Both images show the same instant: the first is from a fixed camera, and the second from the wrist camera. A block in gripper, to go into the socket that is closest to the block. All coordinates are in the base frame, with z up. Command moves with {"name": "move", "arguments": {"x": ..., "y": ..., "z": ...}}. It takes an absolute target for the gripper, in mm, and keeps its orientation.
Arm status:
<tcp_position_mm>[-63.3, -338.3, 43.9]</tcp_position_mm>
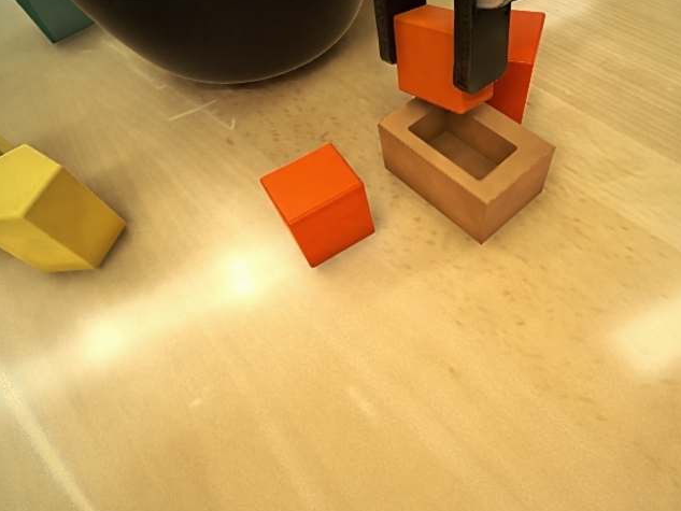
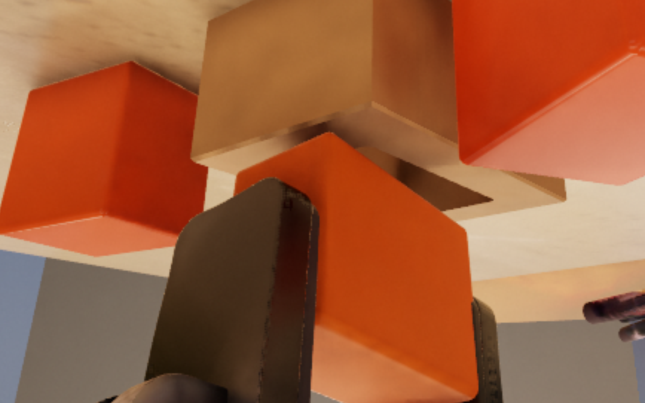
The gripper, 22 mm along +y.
{"name": "move", "arguments": {"x": -63.3, "y": -316.3, "z": 43.9}}
